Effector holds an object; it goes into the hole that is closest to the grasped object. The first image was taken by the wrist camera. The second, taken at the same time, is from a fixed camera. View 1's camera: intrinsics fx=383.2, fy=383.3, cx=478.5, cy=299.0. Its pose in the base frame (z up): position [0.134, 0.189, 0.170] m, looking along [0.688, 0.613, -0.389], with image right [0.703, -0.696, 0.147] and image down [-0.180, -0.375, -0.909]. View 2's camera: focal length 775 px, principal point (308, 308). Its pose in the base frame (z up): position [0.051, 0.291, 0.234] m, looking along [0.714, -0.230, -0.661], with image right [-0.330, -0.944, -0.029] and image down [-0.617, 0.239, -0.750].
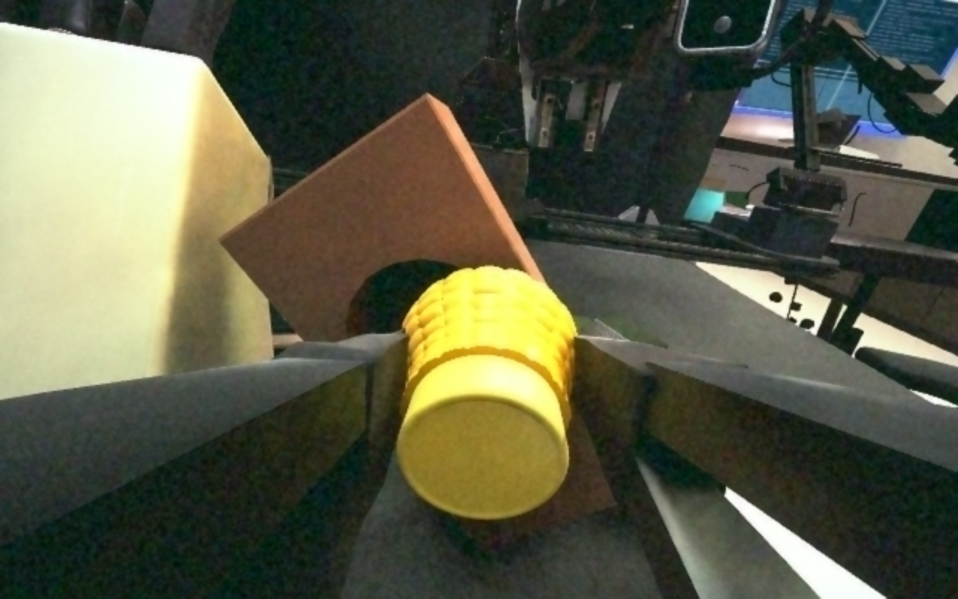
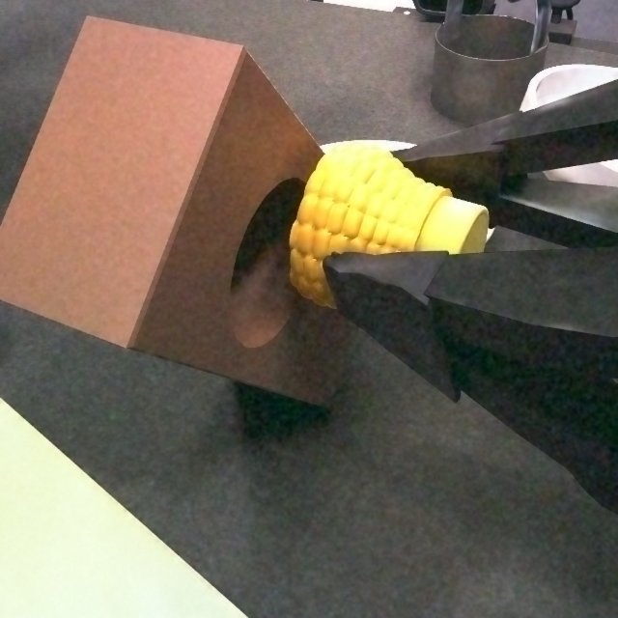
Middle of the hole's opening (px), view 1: (426, 337)
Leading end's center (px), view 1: (489, 341)
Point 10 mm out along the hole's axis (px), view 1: (419, 358)
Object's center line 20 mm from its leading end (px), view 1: (485, 394)
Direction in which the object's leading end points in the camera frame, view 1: [0.06, -0.40, 0.91]
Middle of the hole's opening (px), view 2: (277, 264)
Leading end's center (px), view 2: (326, 219)
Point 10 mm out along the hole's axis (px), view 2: (314, 276)
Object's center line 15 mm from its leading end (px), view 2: (382, 237)
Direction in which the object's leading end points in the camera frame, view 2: [-0.88, -0.31, 0.36]
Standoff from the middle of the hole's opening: 5.2 mm
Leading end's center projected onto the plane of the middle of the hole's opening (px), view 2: (307, 214)
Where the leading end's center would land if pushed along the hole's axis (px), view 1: (489, 331)
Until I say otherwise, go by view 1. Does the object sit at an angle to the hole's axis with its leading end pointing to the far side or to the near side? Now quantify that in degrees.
1 degree to the near side
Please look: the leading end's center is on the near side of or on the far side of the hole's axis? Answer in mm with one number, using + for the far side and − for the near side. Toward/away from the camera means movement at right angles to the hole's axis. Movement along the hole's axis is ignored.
-5.2
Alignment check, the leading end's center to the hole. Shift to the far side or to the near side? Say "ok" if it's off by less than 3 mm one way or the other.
Far side
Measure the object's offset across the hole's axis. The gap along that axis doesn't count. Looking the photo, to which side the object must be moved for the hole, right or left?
Left
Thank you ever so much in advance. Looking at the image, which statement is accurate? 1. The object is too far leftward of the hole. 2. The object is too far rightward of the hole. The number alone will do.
2
